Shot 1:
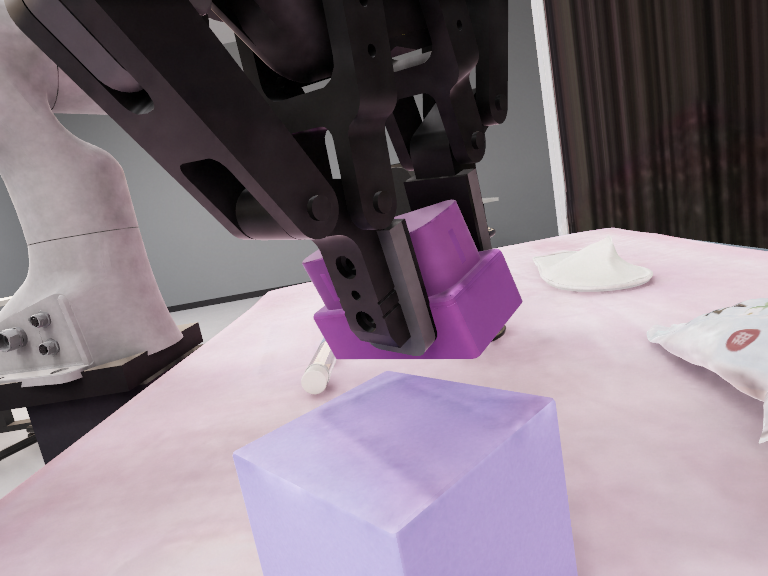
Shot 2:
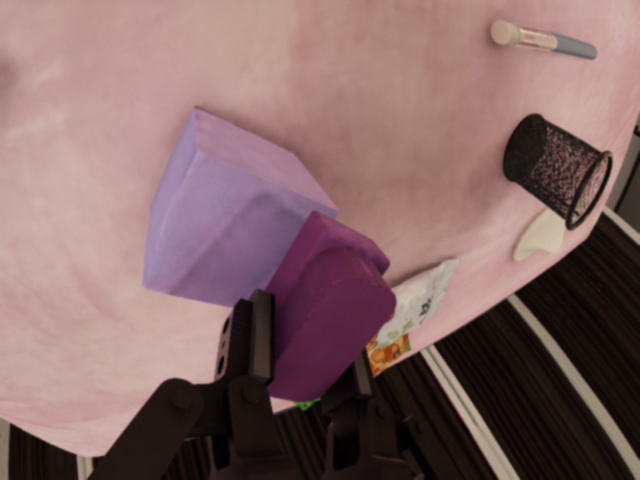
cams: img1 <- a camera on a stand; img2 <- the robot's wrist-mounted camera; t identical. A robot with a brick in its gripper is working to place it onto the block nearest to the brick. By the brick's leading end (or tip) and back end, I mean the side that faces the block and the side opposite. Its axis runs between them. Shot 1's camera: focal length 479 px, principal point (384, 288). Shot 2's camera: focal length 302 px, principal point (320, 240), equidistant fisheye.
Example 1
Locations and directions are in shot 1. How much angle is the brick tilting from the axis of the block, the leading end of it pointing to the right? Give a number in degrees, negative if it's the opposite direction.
16
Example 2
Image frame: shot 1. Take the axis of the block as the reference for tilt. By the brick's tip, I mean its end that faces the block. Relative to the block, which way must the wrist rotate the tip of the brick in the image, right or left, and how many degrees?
Left, 16 degrees
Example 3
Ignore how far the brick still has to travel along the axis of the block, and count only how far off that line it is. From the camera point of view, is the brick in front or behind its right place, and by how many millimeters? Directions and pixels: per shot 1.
Behind, 20.8 mm
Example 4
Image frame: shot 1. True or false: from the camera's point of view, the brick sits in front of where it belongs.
False
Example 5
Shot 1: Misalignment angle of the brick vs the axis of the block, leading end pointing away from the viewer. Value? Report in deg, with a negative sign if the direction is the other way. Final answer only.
7
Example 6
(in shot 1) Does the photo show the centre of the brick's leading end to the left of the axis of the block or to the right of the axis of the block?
right
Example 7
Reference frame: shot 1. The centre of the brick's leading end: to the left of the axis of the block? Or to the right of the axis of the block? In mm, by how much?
right, 14.5 mm
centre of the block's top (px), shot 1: (390, 424)
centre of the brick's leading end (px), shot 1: (421, 332)
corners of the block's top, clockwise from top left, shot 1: (229, 451), (386, 368), (556, 396), (398, 538)
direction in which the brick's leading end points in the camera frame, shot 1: [0.44, 0.86, 0.27]
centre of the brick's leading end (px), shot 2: (305, 288)
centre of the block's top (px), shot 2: (237, 252)
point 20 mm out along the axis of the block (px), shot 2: (247, 285)
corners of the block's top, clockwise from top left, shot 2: (196, 149), (342, 211), (267, 314), (140, 291)
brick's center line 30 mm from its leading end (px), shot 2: (320, 337)
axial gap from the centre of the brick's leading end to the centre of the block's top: 19.9 mm
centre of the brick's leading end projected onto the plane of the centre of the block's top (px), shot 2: (290, 257)
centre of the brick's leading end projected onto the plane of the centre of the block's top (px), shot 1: (431, 388)
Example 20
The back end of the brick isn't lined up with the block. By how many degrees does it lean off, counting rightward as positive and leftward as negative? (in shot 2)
-7°
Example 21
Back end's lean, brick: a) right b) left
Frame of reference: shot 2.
b
